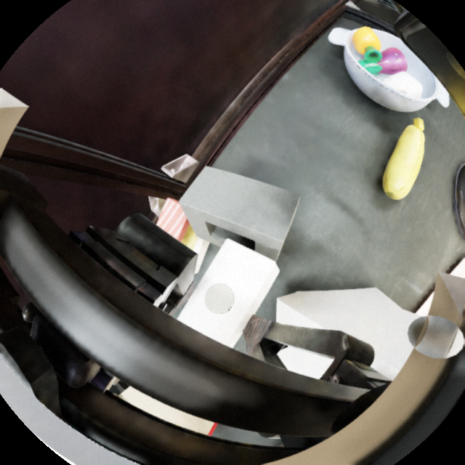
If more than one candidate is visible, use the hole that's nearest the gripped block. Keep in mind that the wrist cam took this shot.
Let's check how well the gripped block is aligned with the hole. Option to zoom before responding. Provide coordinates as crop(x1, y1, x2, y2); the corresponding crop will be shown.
crop(160, 160, 350, 350)
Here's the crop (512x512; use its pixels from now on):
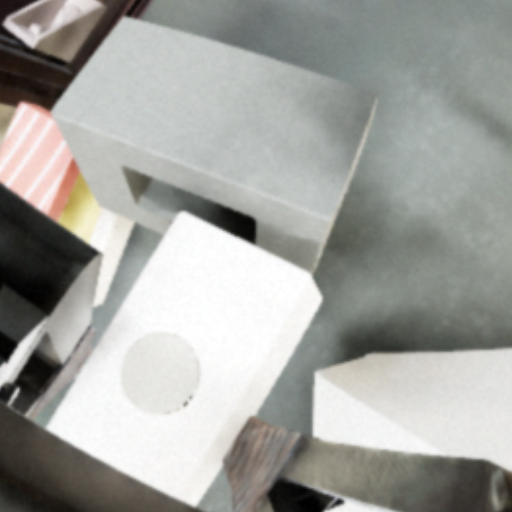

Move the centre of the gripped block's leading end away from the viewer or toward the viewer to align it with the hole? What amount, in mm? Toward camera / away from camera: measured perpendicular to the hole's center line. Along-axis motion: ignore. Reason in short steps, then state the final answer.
Leading end at (254, 253), hole at (189, 211)
Gap along the axis ≈ 5.7 mm
Pushed straight in, it lands at (263, 233)
Its miss has a component of 13.2 px toward the viewer
Scale that way ≈ 1.46 px/mm
Offset = 13.2 / 1.46 = 9.0 mm
Answer: 9.0 mm away

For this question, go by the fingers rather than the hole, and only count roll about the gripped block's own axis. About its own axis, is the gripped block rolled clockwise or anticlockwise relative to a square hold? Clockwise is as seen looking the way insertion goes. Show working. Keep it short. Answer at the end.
Across its leading end, its midline runs from (195, 224) to (319, 285)
Square in the fingers, that would run from (190, 213) to (314, 290)
So it's rolled about 34° anticlockwise
Answer: Anticlockwise

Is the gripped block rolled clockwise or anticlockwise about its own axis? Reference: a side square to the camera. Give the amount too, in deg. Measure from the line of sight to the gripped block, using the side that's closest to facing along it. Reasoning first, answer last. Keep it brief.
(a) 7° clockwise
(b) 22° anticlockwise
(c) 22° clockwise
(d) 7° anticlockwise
Across its leading end, its midline runs from (195, 224) to (319, 285)
Square to the camera, that would run from (189, 216) to (318, 290)
So it's rolled about 22° anticlockwise
Answer: b

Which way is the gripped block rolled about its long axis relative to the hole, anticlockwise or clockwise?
Anticlockwise

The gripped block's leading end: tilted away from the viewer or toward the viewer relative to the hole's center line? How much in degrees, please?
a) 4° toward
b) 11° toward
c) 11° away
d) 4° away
b

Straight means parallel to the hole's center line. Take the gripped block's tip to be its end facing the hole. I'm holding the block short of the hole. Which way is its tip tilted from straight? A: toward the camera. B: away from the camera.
A

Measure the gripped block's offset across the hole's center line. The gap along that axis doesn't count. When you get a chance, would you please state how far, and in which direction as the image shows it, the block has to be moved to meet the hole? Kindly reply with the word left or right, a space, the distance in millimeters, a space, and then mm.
left 19.4 mm

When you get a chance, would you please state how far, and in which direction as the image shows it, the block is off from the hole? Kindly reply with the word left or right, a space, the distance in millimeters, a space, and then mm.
right 19.4 mm
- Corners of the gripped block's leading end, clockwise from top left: (179, 207), (312, 272), (325, 297), (209, 238)
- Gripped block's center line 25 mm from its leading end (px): (201, 342)
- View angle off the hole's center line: 69°
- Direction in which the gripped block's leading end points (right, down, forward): [0.52, -0.83, 0.20]
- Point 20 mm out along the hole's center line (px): (154, 276)
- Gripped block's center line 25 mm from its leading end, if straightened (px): (209, 345)
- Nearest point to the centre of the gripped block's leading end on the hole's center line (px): (180, 229)
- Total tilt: 12°
